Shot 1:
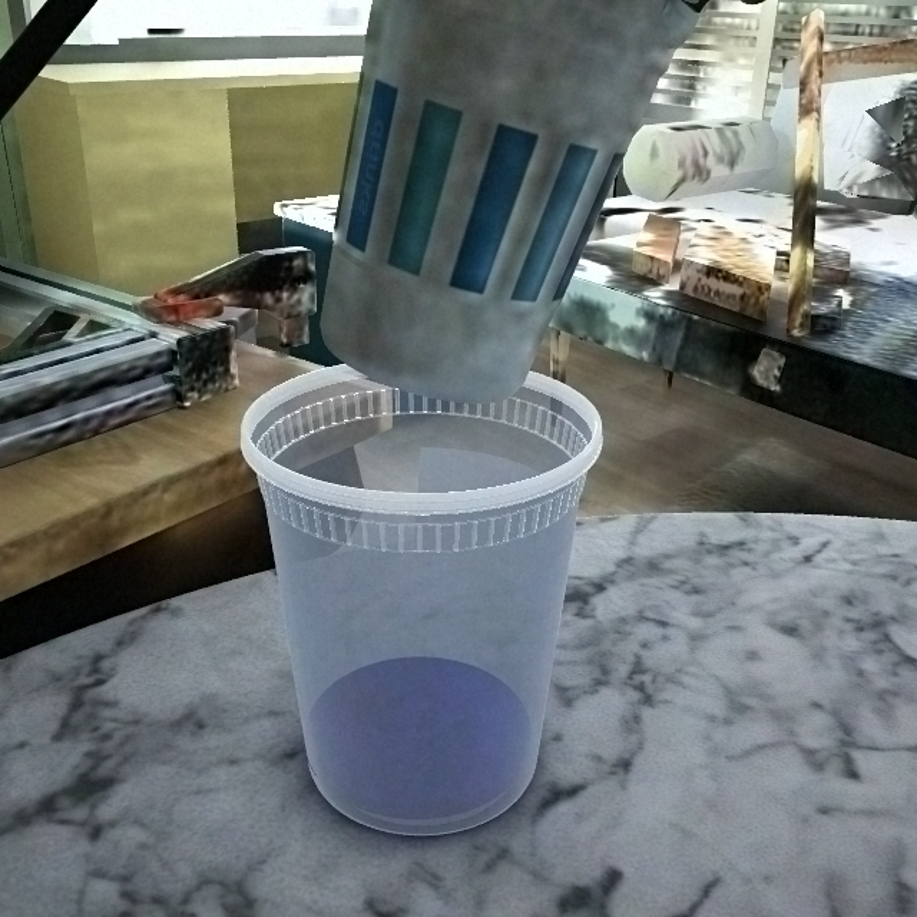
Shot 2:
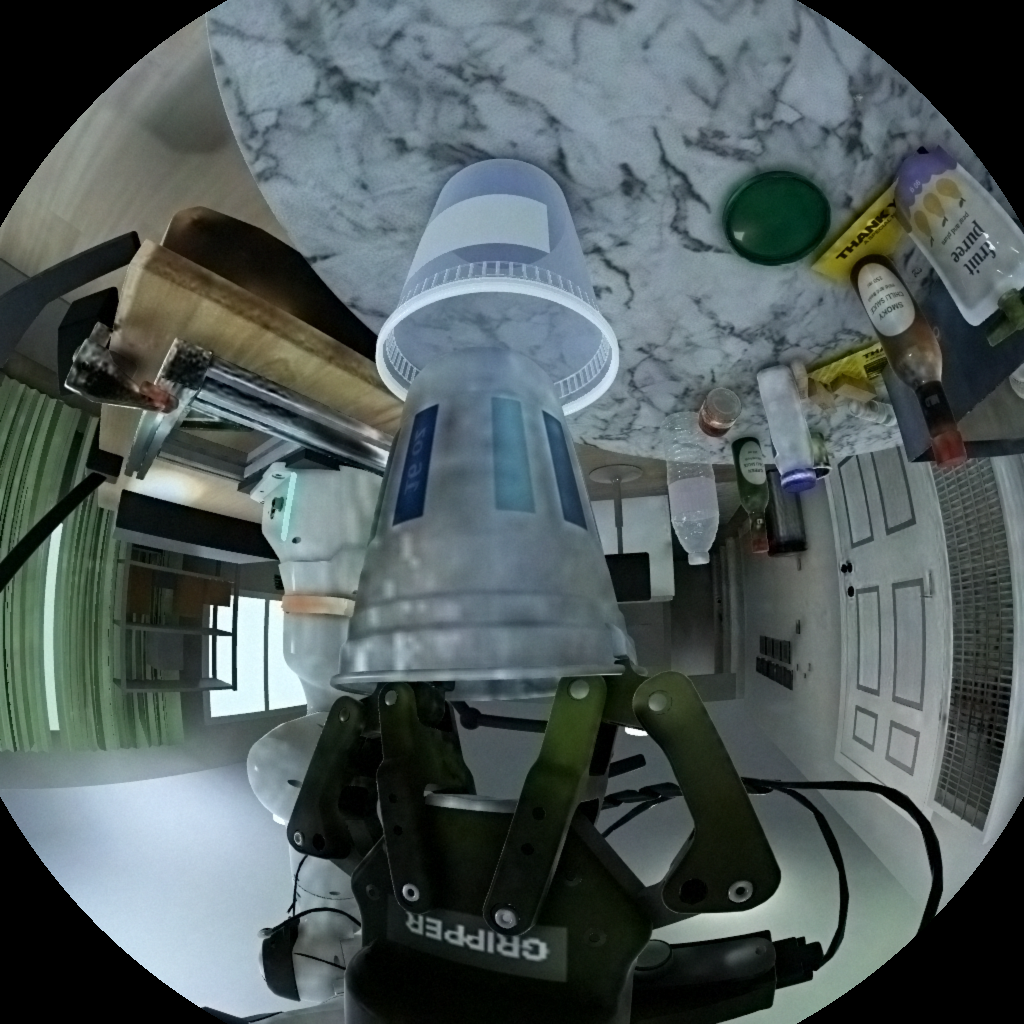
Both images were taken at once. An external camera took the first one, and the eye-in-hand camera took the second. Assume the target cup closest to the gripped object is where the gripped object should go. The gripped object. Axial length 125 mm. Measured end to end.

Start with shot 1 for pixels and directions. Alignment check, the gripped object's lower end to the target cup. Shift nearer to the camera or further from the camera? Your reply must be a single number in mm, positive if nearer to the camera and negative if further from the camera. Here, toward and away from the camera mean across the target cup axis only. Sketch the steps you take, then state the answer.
Shot 1: leading end at (418, 363), target cup at (422, 416)
Shot 2: leading end at (483, 401), target cup at (496, 373)
Let g be the gap along the axis, d the offset away from shot 1's camera, and s the offset to the right in shot 1
s ≈ -1.2 mm
In shot 1 it looks 17.1 mm out along the axis: 0.92 g + 0.38 d = 17.1
In shot 2 it looks -6.0 mm across the axis (right is positive): -0.97 d + 0.26 s = -6.0
Solving: g = 16.2 mm, d = 5.9 mm
=> 5.9

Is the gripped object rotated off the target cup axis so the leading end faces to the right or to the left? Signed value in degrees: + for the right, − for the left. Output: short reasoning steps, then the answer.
Leading end at (418, 363)
50 mm back along its center line: (464, 212)
If it were straight, that would be at (419, 206)
The difference has a component of 45.6 px to the right
At about 3.3 px/mm, that's 45.6 / 3.3 = 13.8 mm
Its back end leans asin(13.8 / 50) = 16° that way, so its leading end points to the left
=> -16

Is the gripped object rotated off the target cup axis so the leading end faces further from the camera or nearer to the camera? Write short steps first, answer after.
If it were straight, the gripped object would be seen about 70° from end-on
It's seen about 73° from end-on
Its back end leans 73 - 70 = 3° further from the camera, so its leading end points nearer to the camera
=> Nearer
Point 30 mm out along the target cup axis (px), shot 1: (422, 327)
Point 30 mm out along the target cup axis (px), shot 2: (495, 428)
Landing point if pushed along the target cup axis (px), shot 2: (484, 372)
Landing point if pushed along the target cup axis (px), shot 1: (418, 409)
